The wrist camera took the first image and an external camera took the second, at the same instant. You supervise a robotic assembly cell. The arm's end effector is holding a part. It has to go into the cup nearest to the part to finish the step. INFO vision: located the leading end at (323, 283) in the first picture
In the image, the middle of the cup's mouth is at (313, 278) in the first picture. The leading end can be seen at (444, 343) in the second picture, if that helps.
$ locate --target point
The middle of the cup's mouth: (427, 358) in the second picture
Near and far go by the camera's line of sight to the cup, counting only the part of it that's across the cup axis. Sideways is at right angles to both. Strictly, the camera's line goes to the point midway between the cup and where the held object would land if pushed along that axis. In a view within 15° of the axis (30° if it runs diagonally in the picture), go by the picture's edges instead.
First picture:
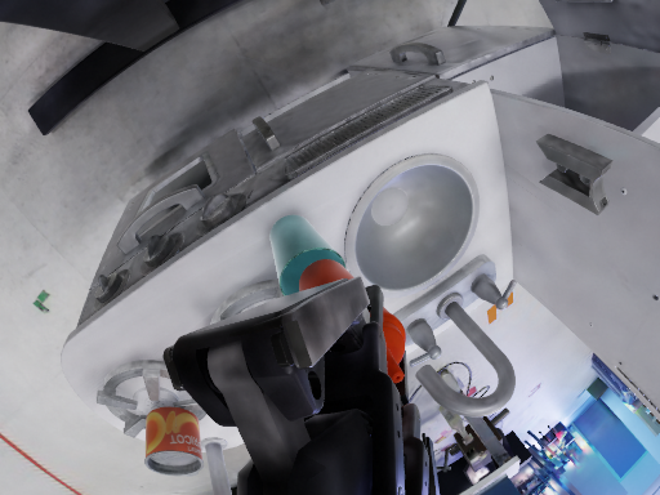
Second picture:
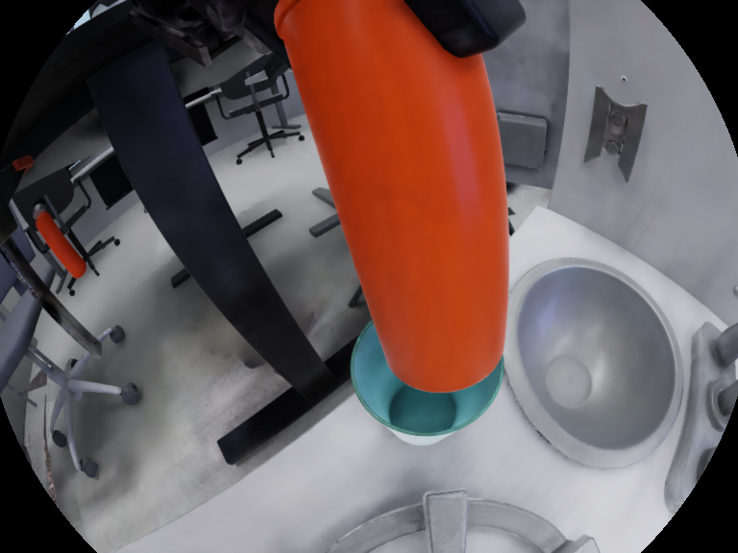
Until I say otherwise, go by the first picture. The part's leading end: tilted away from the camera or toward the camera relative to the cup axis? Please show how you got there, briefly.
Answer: Leading end at (323, 283)
50 mm back along its center line: (347, 314)
If it were straight, that would be at (351, 332)
The difference has a component of 15.3 px toward the camera
At about 1.15 px/mm, that's 15.3 / 1.15 = 13.3 mm
Its rear end leans asin(13.3 / 50) = 15° that way, so its leading end points away from the camera
Answer: Away
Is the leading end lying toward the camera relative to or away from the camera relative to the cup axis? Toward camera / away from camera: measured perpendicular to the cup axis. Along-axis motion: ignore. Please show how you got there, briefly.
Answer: The first picture: leading end at (323, 283), cup at (313, 278)
The second picture: leading end at (444, 343), cup at (427, 358)
Let g be the gap along the axis, d the offset away from the first picture's camera, and s the offset to the right in the first picture
s ≈ 4.4 mm
In the first picture it looks 6.1 mm out along the axis: 0.64 g + 0.77 d - 0.01 s = 6.1
In the second picture it looks 4.7 mm out along the axis: 0.44 g - 0.6 d + 0.67 s = 4.7
Solving: g = 7.0 mm, d = 2.2 mm
Answer: Away
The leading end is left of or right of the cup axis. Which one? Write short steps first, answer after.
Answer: Leading end at (323, 283), cup at (313, 278)
Gap along the axis ≈ 7.0 mm
Pushed straight in, it lands at (320, 277)
Its miss has a component of 6.3 px right
Scale that way ≈ 1.43 px/mm
Offset = 6.3 / 1.43 = 4.4 mm
Answer: Right
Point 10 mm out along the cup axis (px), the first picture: (318, 286)
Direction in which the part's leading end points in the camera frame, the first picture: [-0.28, -0.25, 0.93]
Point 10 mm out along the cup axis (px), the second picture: (429, 343)
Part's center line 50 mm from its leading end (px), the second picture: (414, 164)
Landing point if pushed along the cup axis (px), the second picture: (442, 354)
